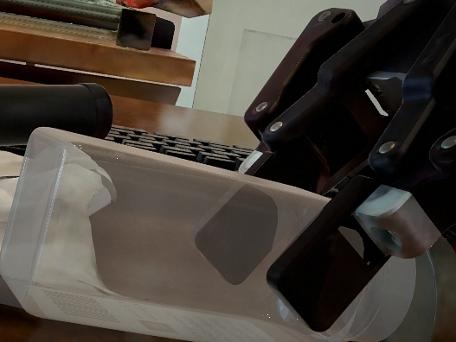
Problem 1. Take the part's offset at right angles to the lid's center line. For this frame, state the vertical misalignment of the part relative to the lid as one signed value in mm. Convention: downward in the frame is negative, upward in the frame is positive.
+4.8 mm
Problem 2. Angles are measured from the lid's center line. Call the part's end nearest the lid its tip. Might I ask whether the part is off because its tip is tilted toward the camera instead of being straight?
No
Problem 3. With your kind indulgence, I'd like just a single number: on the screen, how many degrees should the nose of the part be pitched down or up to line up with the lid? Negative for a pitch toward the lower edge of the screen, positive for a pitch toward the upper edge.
+6°
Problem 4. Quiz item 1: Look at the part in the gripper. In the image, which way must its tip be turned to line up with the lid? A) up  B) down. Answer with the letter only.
A
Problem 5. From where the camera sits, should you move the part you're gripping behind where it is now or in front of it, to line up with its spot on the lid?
In front
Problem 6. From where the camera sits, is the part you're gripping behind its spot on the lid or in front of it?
Behind
